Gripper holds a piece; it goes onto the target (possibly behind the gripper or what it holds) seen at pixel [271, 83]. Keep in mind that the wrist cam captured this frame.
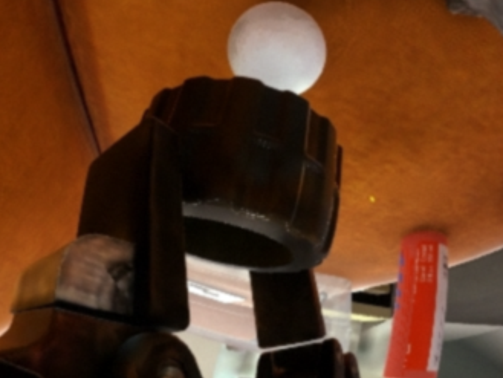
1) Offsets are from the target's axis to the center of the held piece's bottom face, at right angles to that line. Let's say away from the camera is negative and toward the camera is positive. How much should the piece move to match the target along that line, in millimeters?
+4.2 mm

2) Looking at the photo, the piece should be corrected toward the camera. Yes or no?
Yes

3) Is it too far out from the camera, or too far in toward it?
Too far out from the camera, 4.2 mm.

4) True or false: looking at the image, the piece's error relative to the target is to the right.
False
